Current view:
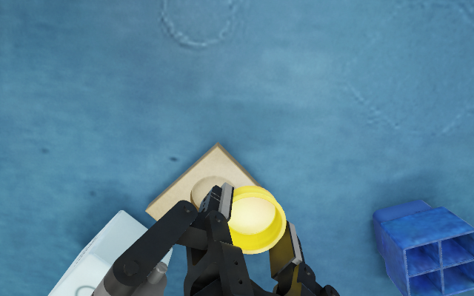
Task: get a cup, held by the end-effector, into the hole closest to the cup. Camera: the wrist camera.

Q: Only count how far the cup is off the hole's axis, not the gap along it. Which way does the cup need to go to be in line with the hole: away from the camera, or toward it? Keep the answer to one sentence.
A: It needs to go away from the camera.

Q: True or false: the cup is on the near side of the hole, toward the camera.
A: True

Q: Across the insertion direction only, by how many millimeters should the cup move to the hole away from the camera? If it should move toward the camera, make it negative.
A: +22.4 mm

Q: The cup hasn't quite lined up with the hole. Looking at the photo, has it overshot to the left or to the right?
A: It has overshot to the right.
